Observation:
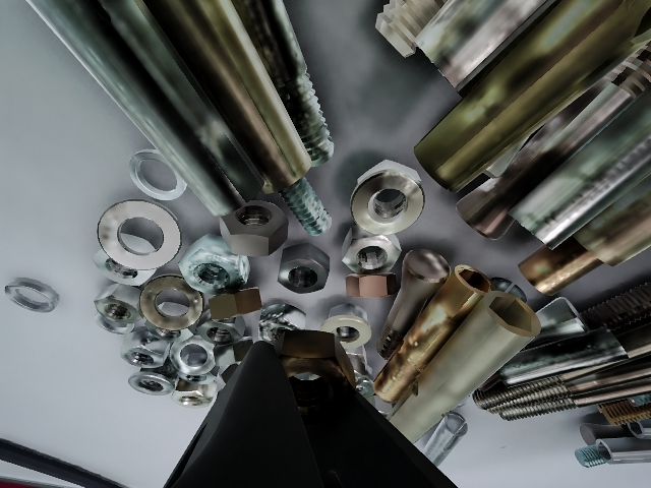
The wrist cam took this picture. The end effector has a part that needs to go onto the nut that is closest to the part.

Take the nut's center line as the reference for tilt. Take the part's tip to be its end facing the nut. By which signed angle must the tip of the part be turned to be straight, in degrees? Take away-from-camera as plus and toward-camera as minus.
-18°
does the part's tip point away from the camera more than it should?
yes
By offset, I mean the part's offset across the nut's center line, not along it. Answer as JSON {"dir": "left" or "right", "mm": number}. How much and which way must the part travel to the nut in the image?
{"dir": "left", "mm": 2.4}
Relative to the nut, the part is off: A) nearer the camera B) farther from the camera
A
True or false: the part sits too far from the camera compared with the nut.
False
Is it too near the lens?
Yes
